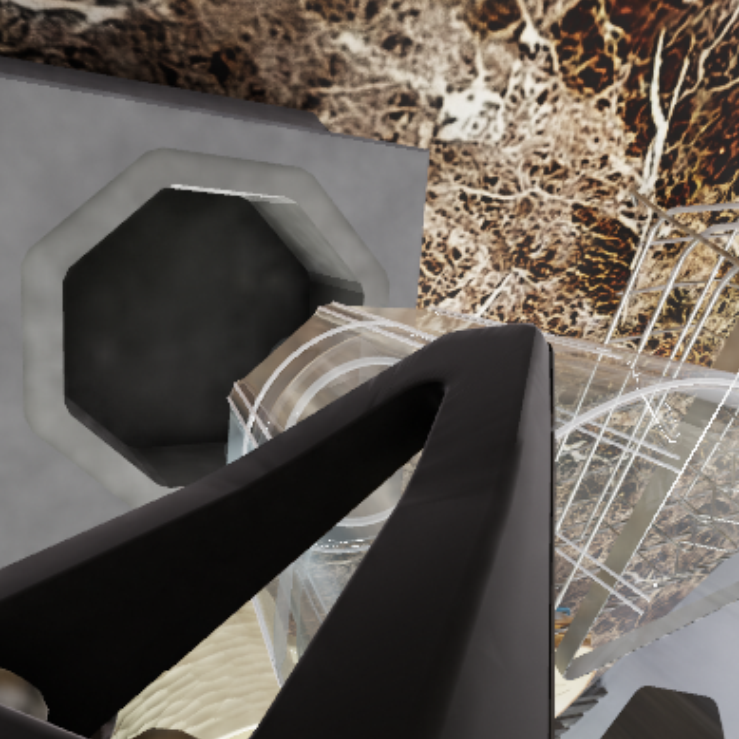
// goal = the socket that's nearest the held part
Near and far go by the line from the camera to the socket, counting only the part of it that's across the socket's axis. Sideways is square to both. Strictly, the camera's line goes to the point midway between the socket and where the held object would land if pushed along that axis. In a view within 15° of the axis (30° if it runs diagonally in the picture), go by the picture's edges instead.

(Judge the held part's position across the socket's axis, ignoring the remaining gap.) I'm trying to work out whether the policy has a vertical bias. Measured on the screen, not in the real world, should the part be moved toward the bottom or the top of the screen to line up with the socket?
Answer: Top

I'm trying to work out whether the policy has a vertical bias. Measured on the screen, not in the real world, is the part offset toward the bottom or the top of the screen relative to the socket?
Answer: Bottom

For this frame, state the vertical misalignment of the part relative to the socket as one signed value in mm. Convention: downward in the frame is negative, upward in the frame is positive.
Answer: -4.7 mm

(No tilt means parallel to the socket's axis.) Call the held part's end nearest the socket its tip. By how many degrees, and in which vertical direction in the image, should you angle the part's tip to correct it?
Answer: 6° down

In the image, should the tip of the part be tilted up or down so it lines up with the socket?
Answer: down

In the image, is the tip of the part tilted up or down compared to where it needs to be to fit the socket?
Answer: up

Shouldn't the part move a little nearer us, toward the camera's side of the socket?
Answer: Yes
